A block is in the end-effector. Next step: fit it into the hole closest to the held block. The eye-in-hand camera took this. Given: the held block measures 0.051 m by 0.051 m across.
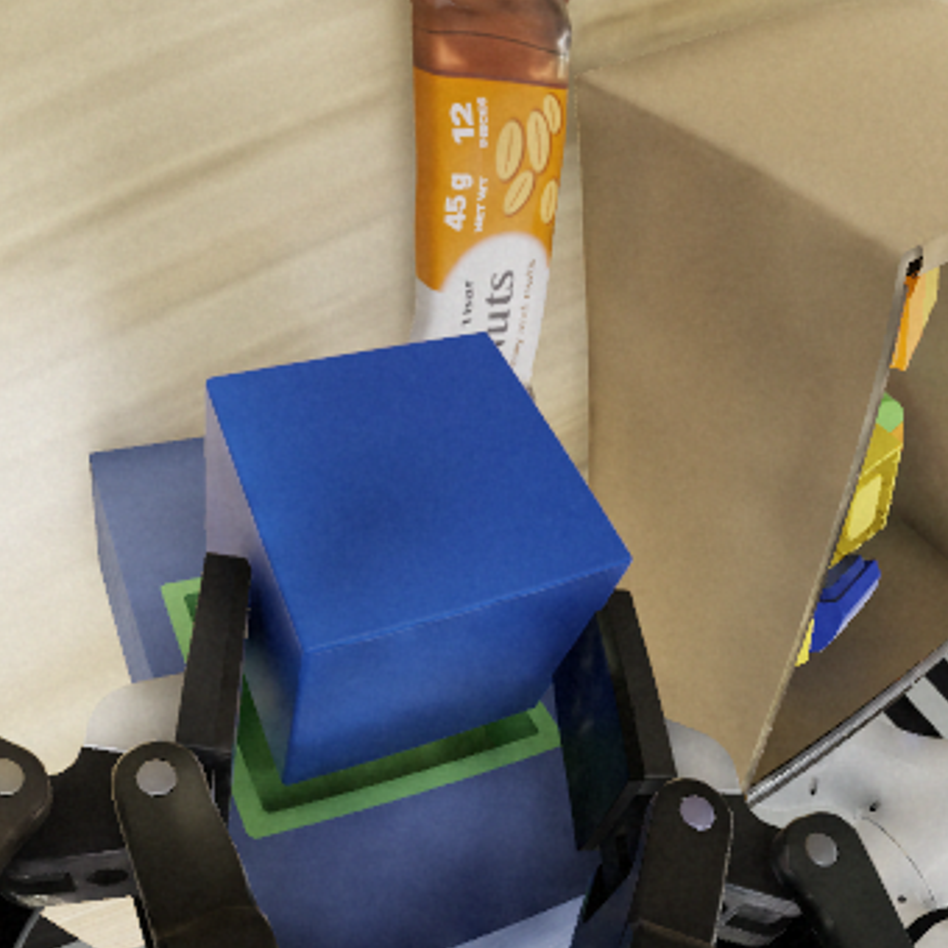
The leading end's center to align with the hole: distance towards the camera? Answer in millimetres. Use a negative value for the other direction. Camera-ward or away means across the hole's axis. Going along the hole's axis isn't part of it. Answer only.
-0.1
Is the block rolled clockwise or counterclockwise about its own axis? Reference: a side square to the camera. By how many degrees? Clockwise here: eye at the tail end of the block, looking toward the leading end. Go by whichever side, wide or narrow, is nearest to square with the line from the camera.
Counterclockwise, 34 degrees
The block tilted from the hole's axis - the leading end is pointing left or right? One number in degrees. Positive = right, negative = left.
-3
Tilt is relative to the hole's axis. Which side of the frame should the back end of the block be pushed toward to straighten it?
Left
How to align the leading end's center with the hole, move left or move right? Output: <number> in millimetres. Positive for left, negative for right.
+1.5
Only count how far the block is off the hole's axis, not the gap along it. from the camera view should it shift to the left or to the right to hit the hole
to the left
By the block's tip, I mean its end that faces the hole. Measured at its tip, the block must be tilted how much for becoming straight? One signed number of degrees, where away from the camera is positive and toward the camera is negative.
-13°
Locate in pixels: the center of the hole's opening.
(354, 664)
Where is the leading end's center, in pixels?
(367, 633)
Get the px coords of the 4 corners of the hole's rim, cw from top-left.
(182, 595), (419, 548), (541, 733), (265, 814)
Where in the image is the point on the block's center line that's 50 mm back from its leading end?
(412, 467)
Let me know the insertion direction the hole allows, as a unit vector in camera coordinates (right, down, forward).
[-0.08, 0.81, 0.58]
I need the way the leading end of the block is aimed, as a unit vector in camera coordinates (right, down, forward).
[-0.09, 0.66, 0.75]
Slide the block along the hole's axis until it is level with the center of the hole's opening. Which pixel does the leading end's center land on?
(361, 666)
